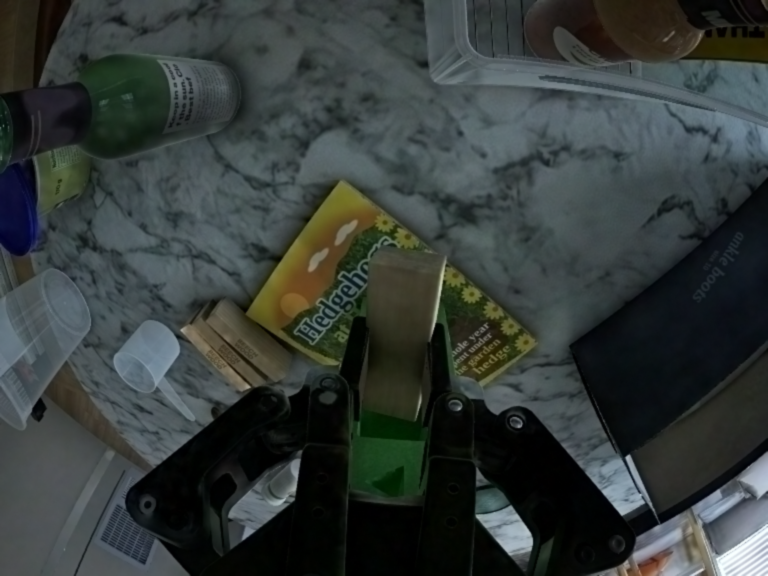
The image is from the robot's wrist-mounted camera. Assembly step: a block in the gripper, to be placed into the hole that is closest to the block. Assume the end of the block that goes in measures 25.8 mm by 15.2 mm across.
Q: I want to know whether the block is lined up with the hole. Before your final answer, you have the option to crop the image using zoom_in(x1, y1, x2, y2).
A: zoom_in(240, 140, 570, 470)
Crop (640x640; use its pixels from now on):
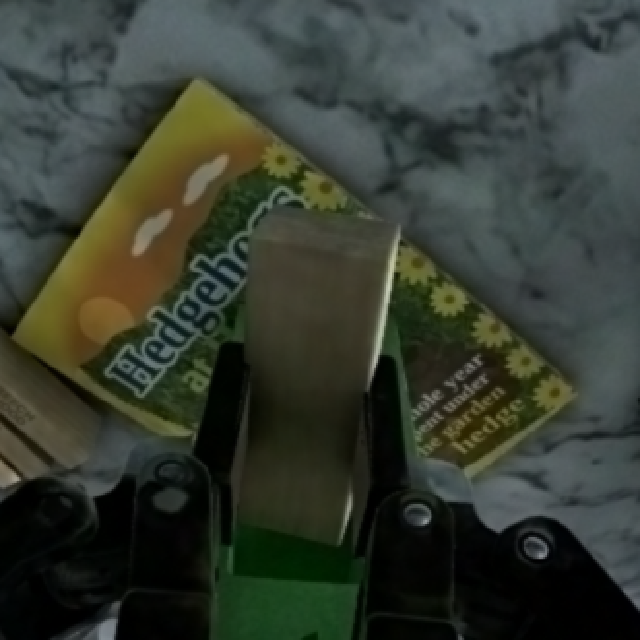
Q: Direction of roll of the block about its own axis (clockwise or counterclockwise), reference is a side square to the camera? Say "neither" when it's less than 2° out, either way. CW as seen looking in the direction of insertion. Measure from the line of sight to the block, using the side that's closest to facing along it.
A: clockwise
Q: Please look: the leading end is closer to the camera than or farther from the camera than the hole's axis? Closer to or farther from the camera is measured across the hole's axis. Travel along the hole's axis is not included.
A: farther
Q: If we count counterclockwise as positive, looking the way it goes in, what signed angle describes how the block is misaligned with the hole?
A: -13.9°
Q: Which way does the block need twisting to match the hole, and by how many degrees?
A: Counterclockwise, 13.9°
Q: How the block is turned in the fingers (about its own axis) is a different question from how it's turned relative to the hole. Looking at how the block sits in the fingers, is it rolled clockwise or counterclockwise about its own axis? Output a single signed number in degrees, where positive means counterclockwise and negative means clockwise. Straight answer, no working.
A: -12.5
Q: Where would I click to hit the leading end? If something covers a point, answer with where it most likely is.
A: (296, 514)
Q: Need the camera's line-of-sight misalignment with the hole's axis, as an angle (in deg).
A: 39.0
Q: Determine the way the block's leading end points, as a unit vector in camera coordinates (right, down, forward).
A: [-0.04, 0.87, 0.50]
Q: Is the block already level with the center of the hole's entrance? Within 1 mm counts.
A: yes
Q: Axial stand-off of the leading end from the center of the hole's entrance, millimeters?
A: 1 mm
